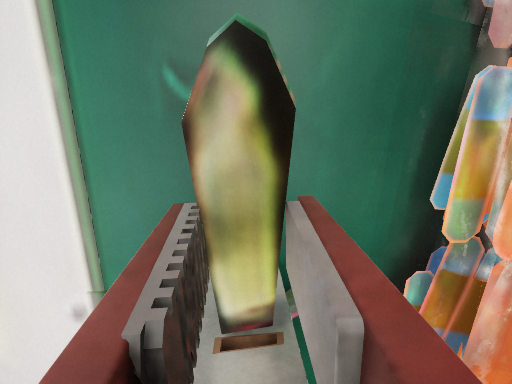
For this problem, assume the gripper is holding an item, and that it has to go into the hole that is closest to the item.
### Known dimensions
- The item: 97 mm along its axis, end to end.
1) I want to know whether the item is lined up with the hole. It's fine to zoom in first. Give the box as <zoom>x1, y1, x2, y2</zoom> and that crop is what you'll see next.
<zoom>140, 120, 380, 360</zoom>
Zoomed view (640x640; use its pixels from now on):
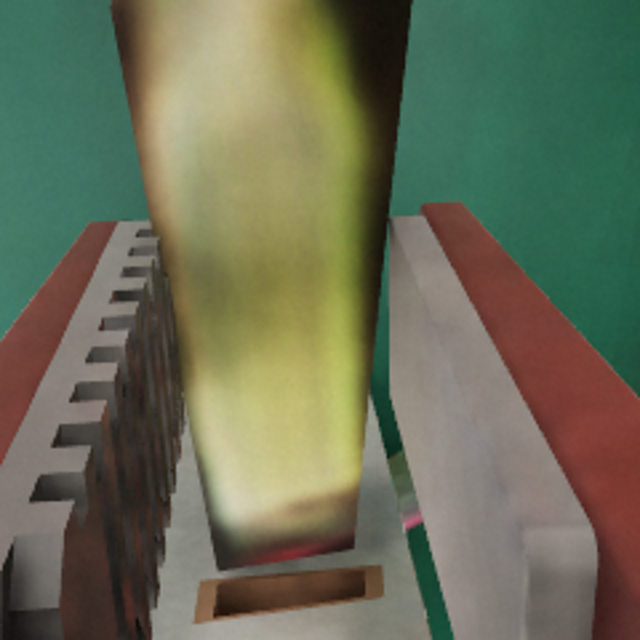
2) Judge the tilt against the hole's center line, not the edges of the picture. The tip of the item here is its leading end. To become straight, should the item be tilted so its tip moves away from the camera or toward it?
It should be tilted so its tip moves toward the camera.
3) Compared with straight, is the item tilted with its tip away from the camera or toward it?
It's tilted with its tip away from the camera.
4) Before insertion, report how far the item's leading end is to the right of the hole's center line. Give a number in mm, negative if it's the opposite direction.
-0.2
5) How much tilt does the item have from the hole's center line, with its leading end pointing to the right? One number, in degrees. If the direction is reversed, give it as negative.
0
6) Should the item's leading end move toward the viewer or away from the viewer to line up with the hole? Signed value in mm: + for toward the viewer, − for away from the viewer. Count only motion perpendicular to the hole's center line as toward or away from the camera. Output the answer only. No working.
3.9
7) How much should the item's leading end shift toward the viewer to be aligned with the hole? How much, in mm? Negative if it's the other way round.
3.9
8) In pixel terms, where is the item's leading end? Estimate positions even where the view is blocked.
[286, 548]
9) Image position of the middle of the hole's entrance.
[291, 593]
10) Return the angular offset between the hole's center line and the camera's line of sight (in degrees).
44
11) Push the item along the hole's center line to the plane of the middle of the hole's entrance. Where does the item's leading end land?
[288, 570]
